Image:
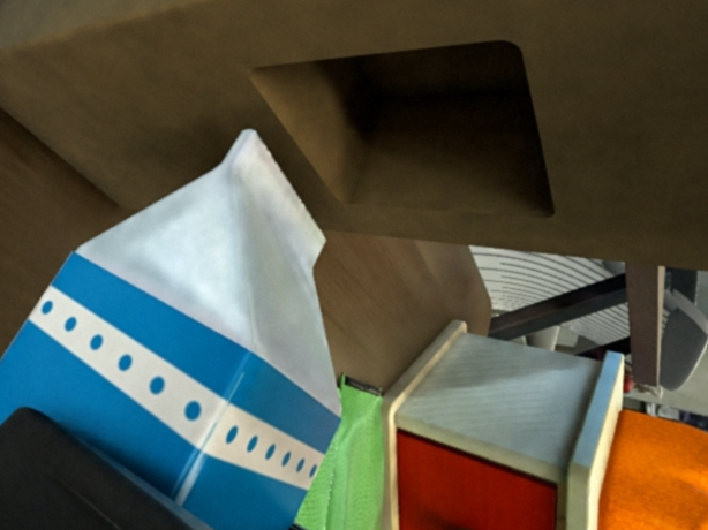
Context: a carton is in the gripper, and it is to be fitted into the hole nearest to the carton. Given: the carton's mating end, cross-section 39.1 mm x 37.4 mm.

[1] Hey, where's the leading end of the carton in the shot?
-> (291, 188)
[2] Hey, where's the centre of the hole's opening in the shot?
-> (399, 144)
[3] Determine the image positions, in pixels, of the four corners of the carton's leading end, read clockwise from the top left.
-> (242, 126), (258, 129), (329, 236), (316, 232)
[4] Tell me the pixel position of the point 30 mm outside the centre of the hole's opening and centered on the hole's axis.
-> (343, 317)
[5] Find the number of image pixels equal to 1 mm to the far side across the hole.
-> 3.7
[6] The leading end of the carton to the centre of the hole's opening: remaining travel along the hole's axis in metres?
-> 0.007 m
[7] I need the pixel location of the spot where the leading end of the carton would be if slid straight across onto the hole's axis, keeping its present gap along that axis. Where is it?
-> (388, 180)
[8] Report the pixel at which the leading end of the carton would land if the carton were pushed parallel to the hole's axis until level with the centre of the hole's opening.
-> (304, 157)
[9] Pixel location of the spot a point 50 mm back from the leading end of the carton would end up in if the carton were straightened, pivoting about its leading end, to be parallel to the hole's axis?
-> (178, 469)
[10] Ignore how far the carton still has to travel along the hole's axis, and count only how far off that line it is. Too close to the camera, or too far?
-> Too far.
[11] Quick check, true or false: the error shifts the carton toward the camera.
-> False
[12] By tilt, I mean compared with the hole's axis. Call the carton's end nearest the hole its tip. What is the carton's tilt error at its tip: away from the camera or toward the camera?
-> The tip is off by 6° toward the camera.
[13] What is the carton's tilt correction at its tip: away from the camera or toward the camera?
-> The tip needs 6° away from the camera.
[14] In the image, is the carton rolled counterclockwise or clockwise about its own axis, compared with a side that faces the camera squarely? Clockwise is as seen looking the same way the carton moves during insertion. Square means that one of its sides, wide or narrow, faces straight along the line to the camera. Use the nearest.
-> Counterclockwise
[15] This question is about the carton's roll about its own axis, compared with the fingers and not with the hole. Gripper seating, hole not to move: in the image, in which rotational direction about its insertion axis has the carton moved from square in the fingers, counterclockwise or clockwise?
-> Clockwise
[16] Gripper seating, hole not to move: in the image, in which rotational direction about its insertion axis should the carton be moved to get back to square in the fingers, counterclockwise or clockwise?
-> Counterclockwise
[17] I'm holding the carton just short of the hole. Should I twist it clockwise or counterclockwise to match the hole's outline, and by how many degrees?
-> Counterclockwise, 7 degrees.
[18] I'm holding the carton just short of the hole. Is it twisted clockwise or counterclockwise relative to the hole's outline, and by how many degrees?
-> Clockwise, 7 degrees.
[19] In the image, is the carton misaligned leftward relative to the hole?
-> Yes
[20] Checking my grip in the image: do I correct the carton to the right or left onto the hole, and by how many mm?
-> Right, 14 mm
